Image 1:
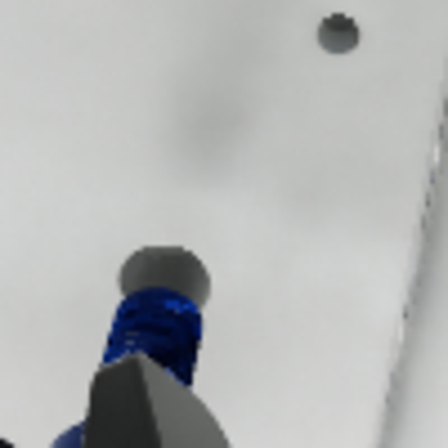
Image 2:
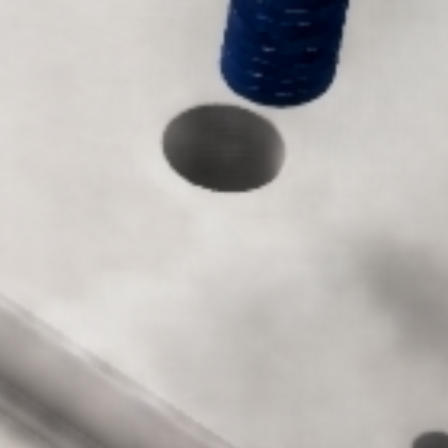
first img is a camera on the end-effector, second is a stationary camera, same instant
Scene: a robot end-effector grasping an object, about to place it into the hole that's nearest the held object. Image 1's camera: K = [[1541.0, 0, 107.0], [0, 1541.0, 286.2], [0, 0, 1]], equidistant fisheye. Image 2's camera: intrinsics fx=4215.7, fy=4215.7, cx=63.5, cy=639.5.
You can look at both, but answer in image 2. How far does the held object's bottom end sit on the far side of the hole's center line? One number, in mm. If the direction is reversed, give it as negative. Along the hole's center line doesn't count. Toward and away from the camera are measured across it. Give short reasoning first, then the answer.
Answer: Image 2: leading end at (277, 71), hole at (224, 147)
Image 1: leading end at (159, 320), hole at (164, 283)
Let g be the gap along the axis, d the offset away from image 2's camera, and s the offset to the right in image 2
s ≈ 2.8 mm
In image 2 it looks 5.8 mm out along the axis: 0.73 g + 0.69 d = 5.8
In image 1 it looks 0.3 mm across the axis (right is positive): -0.79 d - 0.61 s = 0.3
Solving: g = 10.3 mm, d = -2.5 mm
Answer: -2.5
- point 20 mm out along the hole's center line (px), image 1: (132, 420)
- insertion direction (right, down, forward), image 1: [0.17, -0.59, 0.79]
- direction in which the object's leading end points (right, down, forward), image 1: [0.17, -0.59, 0.79]
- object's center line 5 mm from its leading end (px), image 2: (286, 17)
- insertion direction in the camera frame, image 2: [-0.09, 0.63, 0.77]
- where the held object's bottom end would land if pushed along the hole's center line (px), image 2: (259, 177)
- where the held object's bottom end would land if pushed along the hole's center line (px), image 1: (174, 254)
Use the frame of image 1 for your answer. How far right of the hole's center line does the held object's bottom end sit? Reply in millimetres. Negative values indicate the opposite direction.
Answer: +0.3
